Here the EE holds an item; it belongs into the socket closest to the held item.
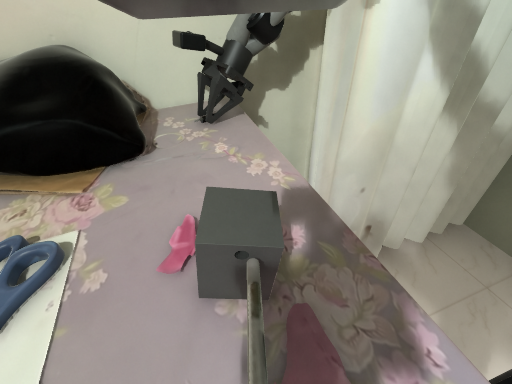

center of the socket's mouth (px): [241, 255]
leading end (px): [252, 262]
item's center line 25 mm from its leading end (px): [254, 294]
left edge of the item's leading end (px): [246, 262]
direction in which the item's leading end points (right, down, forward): [-0.04, -0.43, 0.90]
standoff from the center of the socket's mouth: 5.8 mm
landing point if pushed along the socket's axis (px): [252, 255]
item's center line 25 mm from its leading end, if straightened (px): [253, 300]
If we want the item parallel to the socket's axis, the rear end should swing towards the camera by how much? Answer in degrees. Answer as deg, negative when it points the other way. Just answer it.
-14
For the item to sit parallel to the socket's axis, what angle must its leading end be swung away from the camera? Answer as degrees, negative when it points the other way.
-14
